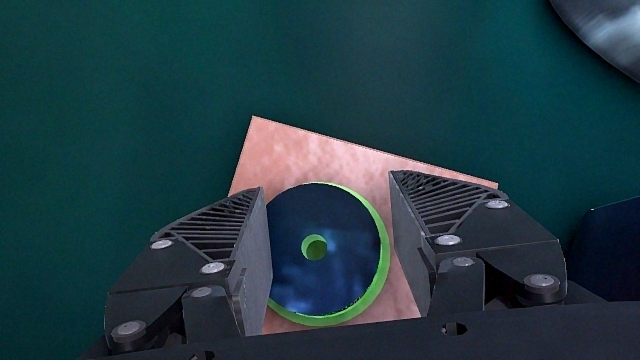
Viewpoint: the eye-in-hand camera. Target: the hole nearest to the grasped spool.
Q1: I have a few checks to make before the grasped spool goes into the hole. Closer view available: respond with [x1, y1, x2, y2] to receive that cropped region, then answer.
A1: [190, 140, 410, 360]
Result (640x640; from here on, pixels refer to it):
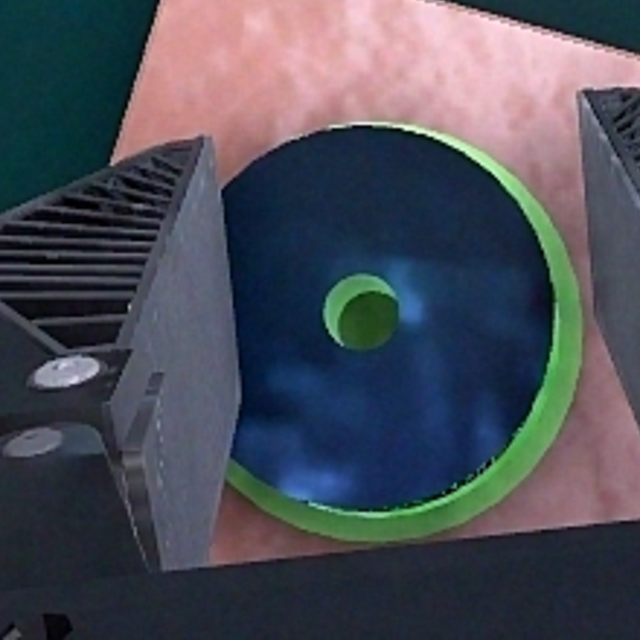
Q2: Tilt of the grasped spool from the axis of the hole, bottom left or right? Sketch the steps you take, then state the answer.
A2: Bottom at [372, 326]
10 mm back along its center line: [365, 316]
If it were straight, that would be at [377, 321]
The difference has a component of 11.8 px left
At about 9.26 px/mm, that's 11.8 / 9.26 = 1.3 mm
Its back end leans asin(1.3 / 10) = 7° that way, so its bottom points right
Answer: Right
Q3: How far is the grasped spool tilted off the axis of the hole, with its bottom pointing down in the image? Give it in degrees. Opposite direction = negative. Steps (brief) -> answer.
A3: Bottom at [372, 326]
10 mm back along its center line: [365, 316]
If it were straight, that would be at [377, 321]
The difference has a component of 4.7 px up in the image
At about 9.33 px/mm, that's 4.7 / 9.33 = 0.5 mm
Its back end leans asin(0.5 / 10) = 3° that way, so its bottom points down in the image
Answer: +3
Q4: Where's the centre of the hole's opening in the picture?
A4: [376, 327]
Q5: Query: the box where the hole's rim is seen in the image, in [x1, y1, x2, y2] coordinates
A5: [192, 146, 558, 515]
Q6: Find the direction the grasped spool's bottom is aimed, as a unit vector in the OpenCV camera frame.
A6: [0.08, 0.23, 0.97]
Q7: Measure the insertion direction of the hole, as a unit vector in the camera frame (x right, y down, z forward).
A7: [-0.05, 0.18, 0.98]
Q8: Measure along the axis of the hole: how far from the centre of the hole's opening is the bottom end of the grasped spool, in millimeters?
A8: Hard to tell from nearly end-on: probably 0 to 13 mm. A side view would settle it.
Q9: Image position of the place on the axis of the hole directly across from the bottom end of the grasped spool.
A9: [378, 325]
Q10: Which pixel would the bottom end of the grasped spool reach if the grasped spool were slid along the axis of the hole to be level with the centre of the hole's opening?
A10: [370, 328]
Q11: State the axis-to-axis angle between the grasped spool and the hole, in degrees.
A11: 8°
